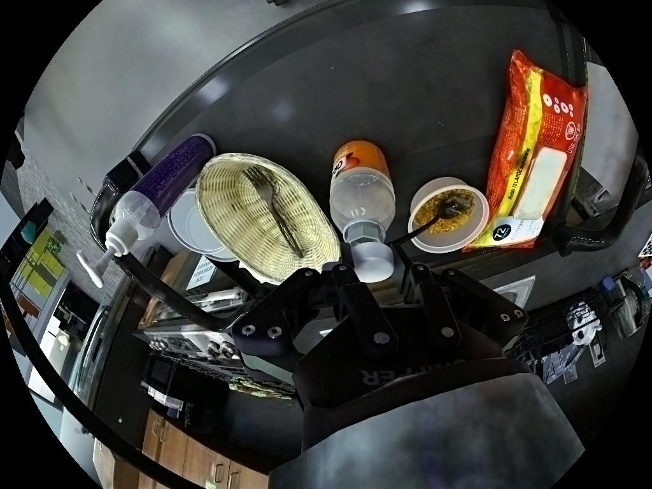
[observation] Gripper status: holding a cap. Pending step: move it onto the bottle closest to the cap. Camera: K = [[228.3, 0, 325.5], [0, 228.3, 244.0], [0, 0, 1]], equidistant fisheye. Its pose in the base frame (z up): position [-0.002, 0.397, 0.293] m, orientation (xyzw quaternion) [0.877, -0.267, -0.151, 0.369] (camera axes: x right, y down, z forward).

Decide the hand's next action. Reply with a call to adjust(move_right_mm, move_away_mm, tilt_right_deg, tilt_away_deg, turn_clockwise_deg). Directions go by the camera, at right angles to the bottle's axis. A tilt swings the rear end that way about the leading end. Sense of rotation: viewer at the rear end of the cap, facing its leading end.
adjust(-3.3, -4.1, 1, -6, 0)
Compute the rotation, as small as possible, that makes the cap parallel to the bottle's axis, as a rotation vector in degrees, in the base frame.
[-5, 4, 0]
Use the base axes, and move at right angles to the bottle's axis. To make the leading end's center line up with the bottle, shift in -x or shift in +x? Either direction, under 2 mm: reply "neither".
neither
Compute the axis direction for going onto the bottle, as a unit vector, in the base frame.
[0.00, 0.00, -1.00]
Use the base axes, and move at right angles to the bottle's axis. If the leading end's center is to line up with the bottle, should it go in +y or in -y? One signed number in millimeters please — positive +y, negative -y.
+5
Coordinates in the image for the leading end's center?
(370, 255)
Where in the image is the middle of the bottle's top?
(365, 249)
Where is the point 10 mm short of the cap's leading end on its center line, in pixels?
(370, 267)
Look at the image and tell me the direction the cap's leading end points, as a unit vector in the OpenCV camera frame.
[0.07, -0.79, 0.60]
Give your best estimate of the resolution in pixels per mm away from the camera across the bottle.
0.9
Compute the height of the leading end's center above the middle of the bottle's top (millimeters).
3
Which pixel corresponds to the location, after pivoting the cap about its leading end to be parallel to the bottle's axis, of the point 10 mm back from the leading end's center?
(370, 266)
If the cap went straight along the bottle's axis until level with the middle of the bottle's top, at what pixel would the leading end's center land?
(369, 252)
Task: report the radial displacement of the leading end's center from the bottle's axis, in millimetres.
5
